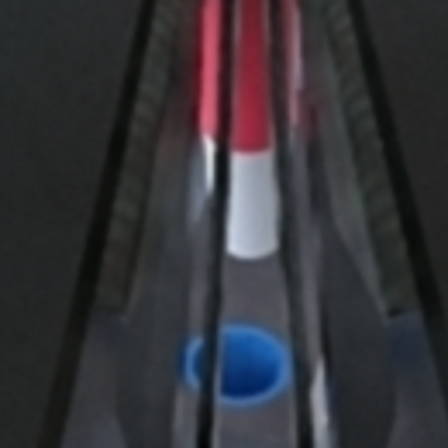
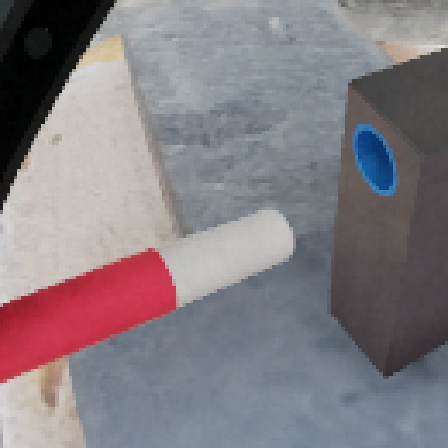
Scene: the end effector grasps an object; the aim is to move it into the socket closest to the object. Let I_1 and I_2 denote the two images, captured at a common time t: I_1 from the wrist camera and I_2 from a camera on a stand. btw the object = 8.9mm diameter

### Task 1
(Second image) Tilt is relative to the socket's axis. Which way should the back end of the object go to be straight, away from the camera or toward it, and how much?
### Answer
Away from the camera, 8 degrees.

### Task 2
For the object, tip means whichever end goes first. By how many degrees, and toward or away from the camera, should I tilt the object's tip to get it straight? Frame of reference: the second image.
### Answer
8 degrees, toward the camera.

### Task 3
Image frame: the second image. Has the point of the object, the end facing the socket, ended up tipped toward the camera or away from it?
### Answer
Away from it

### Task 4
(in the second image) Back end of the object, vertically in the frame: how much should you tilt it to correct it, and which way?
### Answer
3°, down

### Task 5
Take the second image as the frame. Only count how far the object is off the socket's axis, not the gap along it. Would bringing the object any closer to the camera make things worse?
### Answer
No

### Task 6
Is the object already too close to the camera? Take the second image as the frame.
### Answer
No

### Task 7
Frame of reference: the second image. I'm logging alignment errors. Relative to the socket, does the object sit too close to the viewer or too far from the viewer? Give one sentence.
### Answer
It sits too far from the viewer.

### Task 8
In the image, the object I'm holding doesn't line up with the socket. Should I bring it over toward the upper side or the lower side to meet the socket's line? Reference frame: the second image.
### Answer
upper

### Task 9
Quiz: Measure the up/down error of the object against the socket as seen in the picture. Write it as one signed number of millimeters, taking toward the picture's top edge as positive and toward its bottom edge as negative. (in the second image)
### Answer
-4.2 mm

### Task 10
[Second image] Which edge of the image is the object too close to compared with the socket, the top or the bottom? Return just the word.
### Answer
bottom
